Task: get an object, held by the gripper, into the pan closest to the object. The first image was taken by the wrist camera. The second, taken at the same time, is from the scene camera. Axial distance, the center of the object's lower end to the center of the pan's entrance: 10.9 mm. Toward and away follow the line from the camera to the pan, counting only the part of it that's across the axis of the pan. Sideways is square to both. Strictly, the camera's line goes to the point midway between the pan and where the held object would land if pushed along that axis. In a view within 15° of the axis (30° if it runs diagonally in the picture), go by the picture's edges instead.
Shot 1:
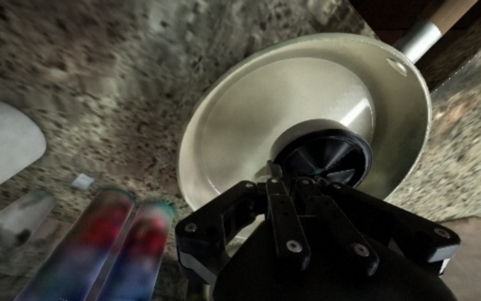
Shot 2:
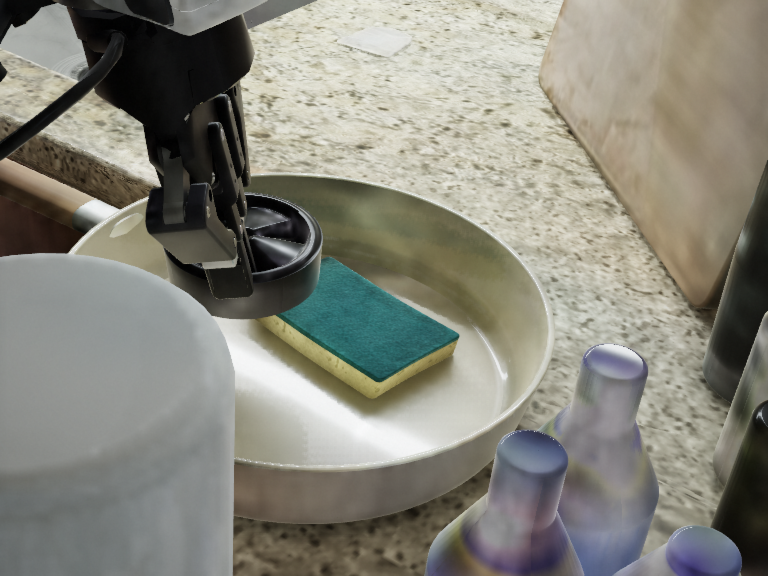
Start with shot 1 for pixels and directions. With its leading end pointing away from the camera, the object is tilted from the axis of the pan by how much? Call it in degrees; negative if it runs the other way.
+2

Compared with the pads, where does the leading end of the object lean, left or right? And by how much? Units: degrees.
4 deg left

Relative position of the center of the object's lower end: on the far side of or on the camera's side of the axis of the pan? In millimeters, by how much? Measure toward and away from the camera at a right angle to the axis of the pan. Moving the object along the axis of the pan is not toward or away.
30 mm to the camera's side

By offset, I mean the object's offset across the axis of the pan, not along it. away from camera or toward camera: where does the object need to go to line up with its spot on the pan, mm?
away from camera, 30 mm
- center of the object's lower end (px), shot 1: [310, 156]
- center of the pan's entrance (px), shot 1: [299, 176]
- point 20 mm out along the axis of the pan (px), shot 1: [305, 188]
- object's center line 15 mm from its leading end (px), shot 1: [316, 165]
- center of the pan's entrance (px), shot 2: [306, 295]
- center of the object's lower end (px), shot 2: [244, 272]
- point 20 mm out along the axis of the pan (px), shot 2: [308, 266]
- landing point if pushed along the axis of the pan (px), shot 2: [243, 288]
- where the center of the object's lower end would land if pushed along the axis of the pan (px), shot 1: [306, 150]

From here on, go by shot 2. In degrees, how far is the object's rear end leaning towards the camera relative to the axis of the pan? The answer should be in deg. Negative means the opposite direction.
+1
